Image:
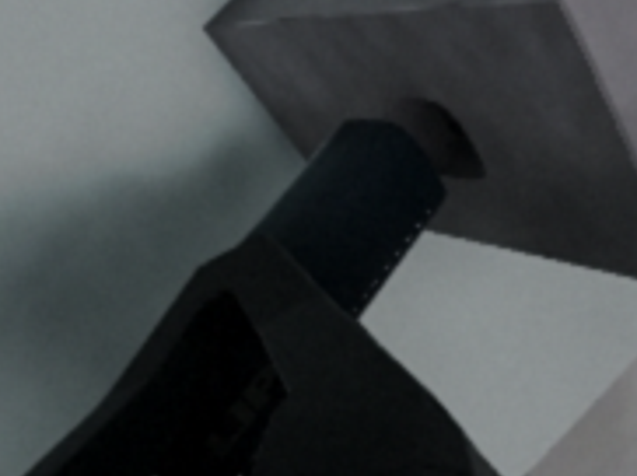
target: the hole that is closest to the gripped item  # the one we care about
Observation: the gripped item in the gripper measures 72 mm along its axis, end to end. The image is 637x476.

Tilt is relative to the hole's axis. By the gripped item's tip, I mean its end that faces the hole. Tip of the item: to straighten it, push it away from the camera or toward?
Toward
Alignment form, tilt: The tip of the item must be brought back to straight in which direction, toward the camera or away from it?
The tip must be brought back 4.2° toward the camera.
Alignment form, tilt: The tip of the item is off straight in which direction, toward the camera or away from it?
The tip is off straight by 4.2° away from the camera.
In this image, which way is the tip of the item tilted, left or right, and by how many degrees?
Left, 1.6 degrees
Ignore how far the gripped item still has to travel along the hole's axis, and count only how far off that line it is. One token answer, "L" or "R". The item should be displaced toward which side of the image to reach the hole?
R
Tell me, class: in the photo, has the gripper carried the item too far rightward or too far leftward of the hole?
It has carried it too far leftward.
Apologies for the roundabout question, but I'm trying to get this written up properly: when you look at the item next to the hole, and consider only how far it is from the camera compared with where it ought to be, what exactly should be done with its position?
Move it farther from the camera
